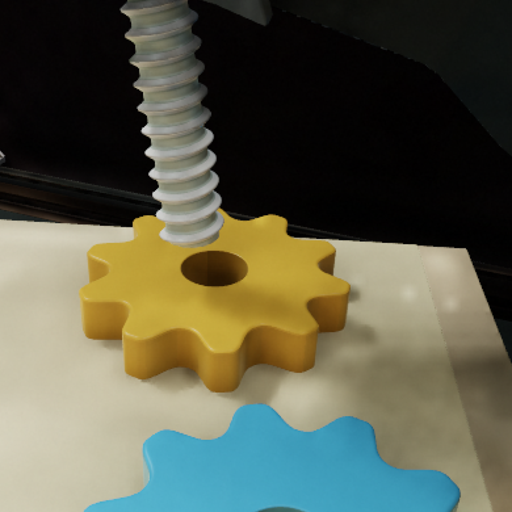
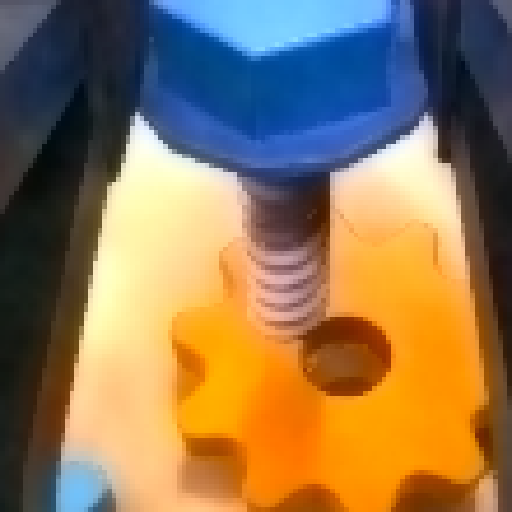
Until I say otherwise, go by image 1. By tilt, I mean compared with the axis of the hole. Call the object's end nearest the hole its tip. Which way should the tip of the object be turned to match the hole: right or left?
Left
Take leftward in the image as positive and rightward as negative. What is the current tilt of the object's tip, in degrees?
-8°
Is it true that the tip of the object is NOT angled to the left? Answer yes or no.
yes
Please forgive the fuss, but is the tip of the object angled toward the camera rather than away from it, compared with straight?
Yes
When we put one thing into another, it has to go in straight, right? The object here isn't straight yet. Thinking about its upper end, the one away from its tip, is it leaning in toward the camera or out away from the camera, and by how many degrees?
Out away from the camera, 3 degrees.
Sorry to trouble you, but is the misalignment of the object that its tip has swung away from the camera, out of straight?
No
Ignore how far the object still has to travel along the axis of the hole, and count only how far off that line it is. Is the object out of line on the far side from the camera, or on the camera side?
On the camera side, 7 mm.
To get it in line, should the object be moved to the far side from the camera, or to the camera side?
To the far side from the camera, 7 mm.
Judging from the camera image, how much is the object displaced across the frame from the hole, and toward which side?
5 mm toward the left
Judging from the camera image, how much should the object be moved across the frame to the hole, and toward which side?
5 mm toward the right
